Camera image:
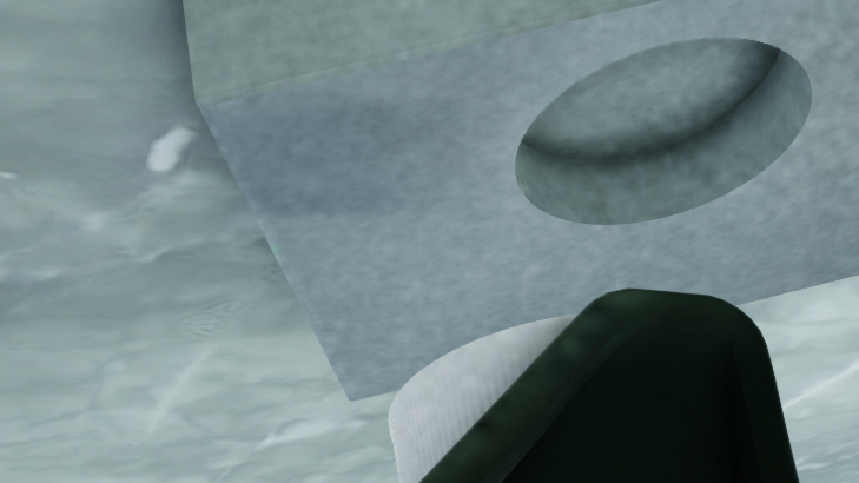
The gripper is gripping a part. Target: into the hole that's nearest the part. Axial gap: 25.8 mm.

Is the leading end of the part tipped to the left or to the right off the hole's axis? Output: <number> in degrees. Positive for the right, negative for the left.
2.4

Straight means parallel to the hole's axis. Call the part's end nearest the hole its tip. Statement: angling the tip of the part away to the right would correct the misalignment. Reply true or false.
false

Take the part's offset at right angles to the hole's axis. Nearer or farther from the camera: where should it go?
farther

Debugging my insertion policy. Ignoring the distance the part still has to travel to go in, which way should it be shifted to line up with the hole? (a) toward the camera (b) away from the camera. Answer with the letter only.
b

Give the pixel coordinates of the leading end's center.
[556, 393]

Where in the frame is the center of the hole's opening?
[664, 139]

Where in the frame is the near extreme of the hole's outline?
[646, 49]

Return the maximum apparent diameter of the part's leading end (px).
337

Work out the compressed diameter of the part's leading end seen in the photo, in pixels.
136

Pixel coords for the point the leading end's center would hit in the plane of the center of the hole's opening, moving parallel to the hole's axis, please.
[494, 158]

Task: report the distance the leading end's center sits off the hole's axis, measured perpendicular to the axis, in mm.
17.9
